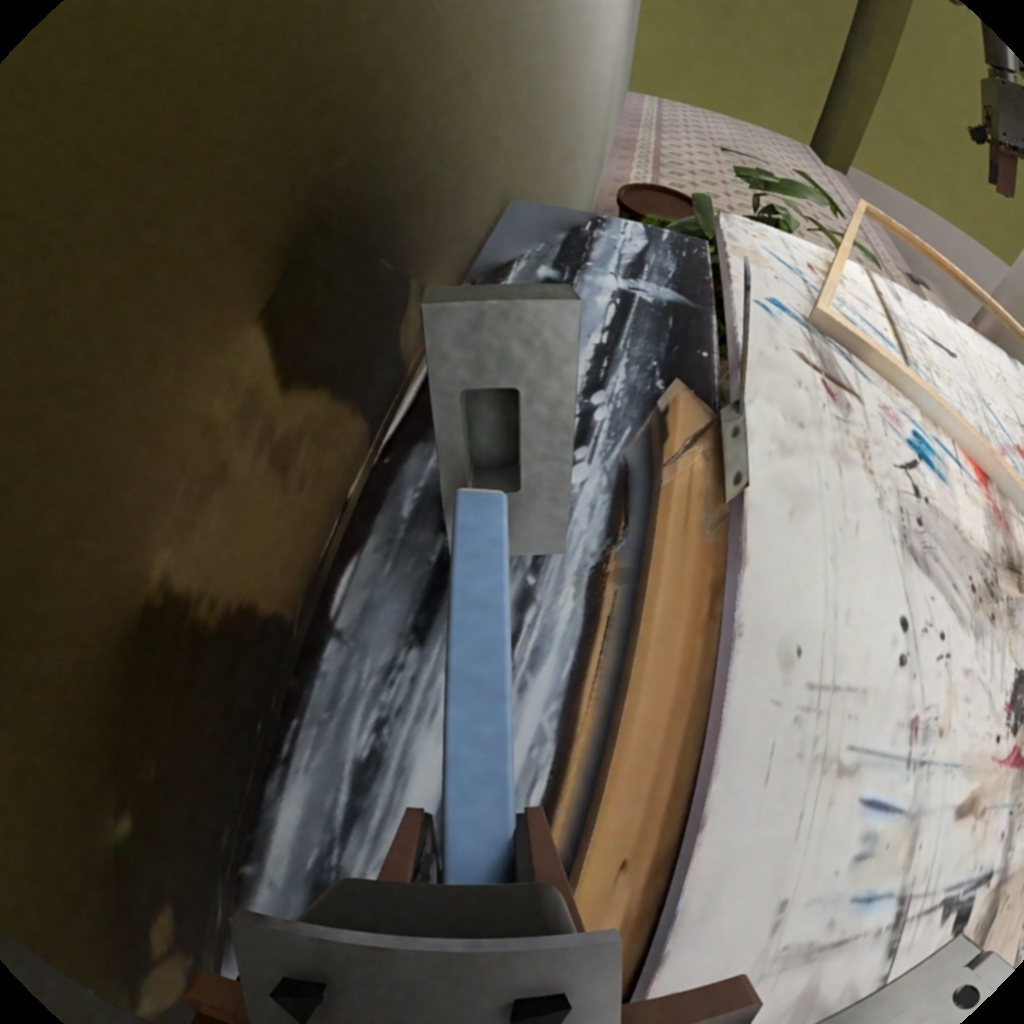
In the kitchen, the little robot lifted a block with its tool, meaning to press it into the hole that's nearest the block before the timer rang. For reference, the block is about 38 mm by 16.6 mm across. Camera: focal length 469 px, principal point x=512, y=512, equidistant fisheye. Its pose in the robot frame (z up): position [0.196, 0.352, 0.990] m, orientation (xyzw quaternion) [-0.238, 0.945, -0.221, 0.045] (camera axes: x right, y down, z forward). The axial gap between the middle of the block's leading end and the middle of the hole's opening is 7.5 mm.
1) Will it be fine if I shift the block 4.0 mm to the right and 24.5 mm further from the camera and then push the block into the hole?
Not yet. That move goes the wrong way. Swing the block's tail end 13 degrees nearer to the camera, pivoting on its leading end. Roll it 8 degrees anticlockwise, as seen from its tail end. Shift the block 4.0 mm to the right and 24.5 mm nearer to the camera. Then push it straight in.

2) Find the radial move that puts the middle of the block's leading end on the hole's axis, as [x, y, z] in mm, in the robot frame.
[0.3, -11.7, 21.9]

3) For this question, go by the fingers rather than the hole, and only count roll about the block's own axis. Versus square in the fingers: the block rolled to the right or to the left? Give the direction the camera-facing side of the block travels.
Right

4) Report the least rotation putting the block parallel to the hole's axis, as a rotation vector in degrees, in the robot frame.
[12, 7, 0]

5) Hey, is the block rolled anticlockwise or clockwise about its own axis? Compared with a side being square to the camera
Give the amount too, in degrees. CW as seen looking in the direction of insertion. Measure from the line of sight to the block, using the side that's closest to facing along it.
Clockwise, 3 degrees

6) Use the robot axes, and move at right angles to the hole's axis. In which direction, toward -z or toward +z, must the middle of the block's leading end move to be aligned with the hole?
+z

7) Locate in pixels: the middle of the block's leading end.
x=477, y=515

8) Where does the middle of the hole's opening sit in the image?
x=492, y=444

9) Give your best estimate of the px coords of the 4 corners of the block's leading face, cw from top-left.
x=457, y=484, x=504, y=487, x=494, y=542, x=453, y=540

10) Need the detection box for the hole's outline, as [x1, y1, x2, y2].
[459, 387, 521, 494]

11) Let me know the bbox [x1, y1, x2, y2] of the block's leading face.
[453, 484, 504, 542]

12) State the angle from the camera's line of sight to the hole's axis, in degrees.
30 degrees

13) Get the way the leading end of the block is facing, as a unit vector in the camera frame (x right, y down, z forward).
[-0.02, -0.79, 0.61]

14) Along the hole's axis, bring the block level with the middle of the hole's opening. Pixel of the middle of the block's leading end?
x=478, y=502

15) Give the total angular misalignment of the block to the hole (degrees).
13 degrees
